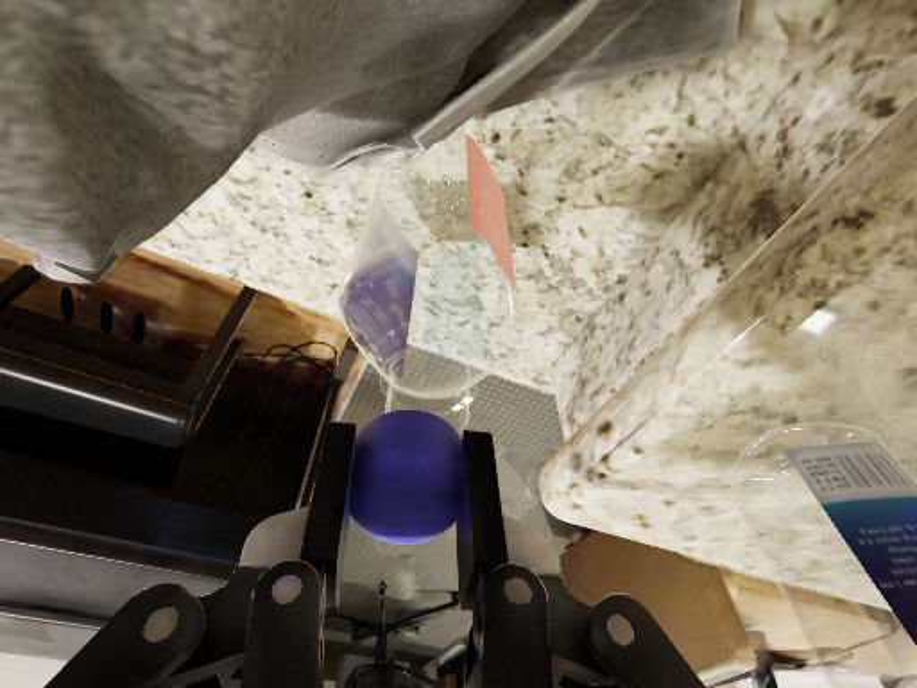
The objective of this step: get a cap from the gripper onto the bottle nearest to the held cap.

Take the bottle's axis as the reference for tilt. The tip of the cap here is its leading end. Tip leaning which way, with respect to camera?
Away from the camera.

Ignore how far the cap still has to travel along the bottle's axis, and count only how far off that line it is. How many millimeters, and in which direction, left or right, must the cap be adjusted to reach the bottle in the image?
4 mm, right

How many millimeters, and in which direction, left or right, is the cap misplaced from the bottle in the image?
4 mm, left

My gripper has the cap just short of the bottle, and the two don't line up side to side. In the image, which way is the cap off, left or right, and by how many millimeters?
Left, 4 mm

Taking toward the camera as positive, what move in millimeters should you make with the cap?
2 mm

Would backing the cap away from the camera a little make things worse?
Yes

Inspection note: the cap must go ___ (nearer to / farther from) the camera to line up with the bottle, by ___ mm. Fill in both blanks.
Nearer to, 2 mm
